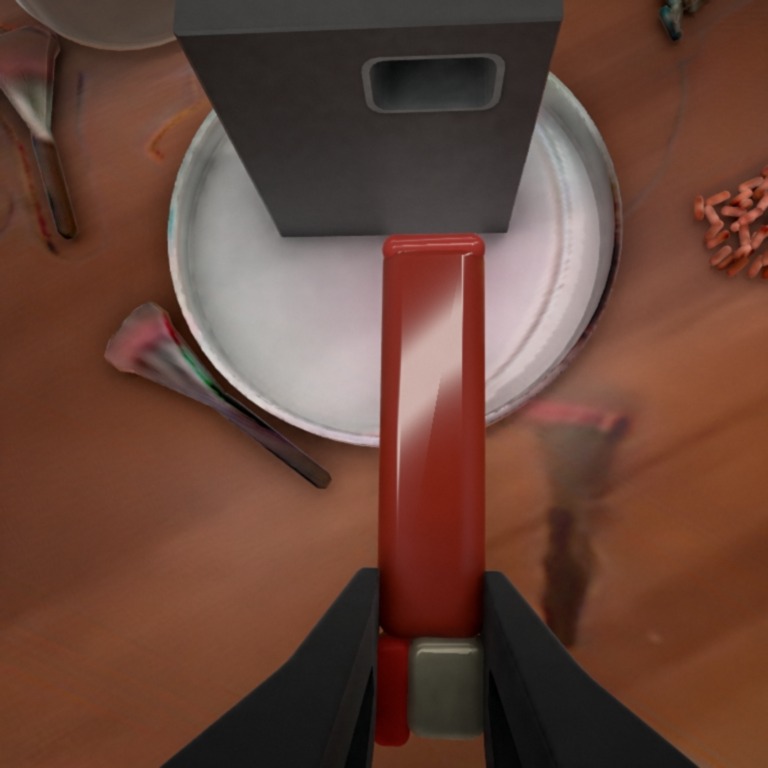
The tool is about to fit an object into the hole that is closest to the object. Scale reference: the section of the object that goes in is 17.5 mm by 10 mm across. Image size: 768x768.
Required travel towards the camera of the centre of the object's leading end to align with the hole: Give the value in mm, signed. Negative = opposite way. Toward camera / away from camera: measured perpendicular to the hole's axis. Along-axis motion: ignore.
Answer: 2.4
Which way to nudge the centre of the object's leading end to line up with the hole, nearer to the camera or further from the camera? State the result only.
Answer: nearer
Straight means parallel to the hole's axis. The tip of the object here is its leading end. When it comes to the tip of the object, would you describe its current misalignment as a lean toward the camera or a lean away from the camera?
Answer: Toward
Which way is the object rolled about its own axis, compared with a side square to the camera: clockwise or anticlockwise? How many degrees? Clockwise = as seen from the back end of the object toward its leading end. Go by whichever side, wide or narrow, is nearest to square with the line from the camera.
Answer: 1 degree anticlockwise
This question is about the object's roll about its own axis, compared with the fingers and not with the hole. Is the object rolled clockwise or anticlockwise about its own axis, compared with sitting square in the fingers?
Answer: anticlockwise
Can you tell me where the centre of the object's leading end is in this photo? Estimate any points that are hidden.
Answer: (433, 240)
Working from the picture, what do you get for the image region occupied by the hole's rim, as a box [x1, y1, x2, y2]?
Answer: [367, 56, 498, 110]
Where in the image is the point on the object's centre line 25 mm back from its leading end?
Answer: (432, 382)
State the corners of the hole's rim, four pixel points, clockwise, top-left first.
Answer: (367, 61), (498, 56), (491, 107), (374, 110)
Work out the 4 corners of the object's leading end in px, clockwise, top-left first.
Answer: (382, 230), (484, 229), (481, 248), (387, 250)
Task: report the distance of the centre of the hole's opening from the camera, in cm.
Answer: 13.6 cm
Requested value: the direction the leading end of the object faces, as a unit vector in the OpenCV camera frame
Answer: [0.02, -0.99, 0.14]
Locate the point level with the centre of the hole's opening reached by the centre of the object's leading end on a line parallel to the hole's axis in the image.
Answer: (432, 93)
